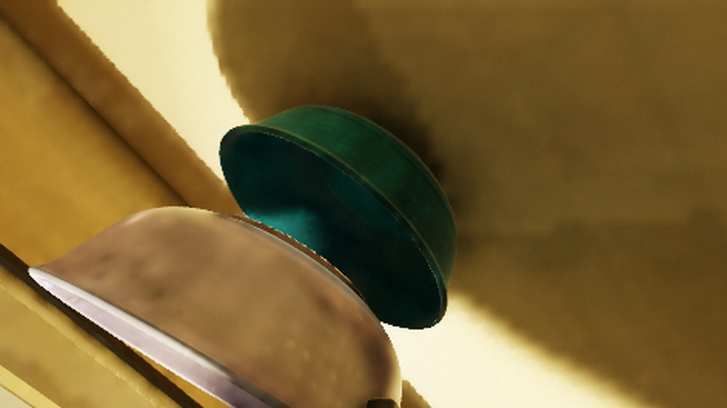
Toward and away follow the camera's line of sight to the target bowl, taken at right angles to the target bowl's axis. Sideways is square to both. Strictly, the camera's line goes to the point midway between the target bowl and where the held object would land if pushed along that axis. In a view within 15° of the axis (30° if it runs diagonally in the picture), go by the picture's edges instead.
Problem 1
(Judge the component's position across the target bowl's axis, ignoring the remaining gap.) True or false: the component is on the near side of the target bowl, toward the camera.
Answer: True
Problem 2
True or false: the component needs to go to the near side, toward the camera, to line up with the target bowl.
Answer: False
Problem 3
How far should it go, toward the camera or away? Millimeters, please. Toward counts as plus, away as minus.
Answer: -27.2 mm
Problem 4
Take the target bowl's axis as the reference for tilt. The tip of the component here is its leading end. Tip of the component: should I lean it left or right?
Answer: Right.
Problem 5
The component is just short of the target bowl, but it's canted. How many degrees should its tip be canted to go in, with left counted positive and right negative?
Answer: -8°
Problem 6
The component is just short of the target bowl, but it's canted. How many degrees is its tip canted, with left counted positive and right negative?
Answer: +8°
